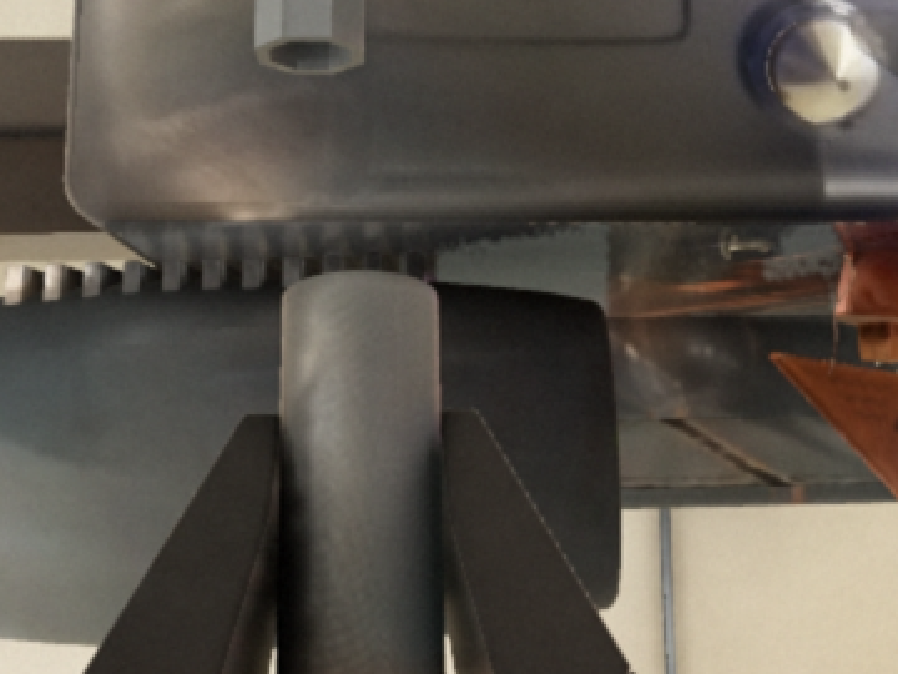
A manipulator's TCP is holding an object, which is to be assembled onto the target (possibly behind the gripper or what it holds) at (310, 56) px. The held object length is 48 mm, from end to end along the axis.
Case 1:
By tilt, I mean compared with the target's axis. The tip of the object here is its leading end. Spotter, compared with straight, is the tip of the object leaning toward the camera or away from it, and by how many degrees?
Away from the camera, 13°
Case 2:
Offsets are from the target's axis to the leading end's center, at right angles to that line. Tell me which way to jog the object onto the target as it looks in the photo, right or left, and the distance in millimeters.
Left, 5.7 millimeters
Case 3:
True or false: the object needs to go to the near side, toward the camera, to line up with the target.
True
